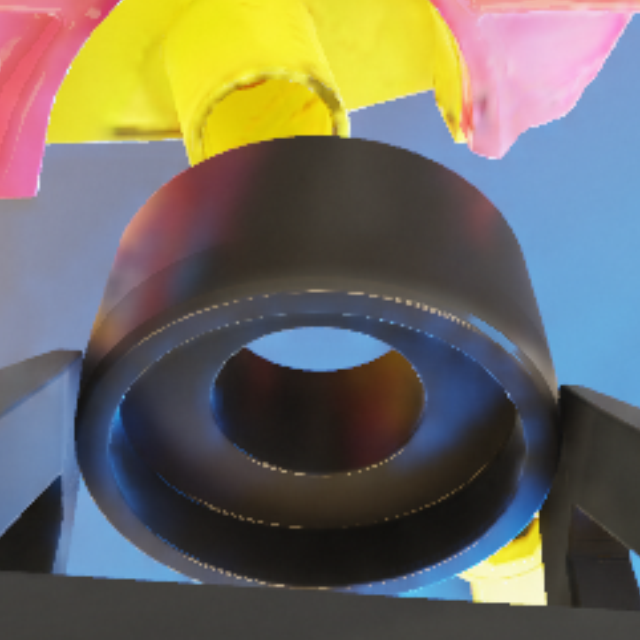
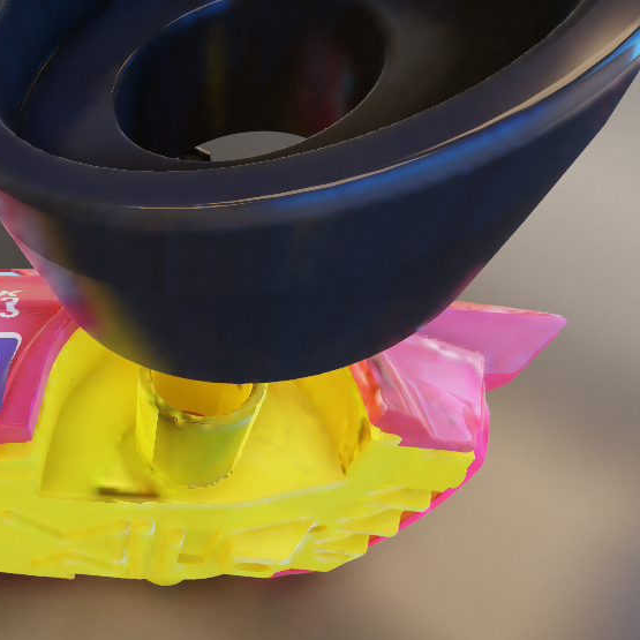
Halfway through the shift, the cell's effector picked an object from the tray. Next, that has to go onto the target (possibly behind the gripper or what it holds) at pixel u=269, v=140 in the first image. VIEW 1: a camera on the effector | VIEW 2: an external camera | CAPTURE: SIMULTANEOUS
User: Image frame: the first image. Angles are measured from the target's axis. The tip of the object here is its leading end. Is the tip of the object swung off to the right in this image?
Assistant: Yes.
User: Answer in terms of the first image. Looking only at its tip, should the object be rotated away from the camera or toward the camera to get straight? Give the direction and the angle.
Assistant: Away from the camera, 3.1°
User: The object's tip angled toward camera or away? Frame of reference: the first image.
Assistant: toward
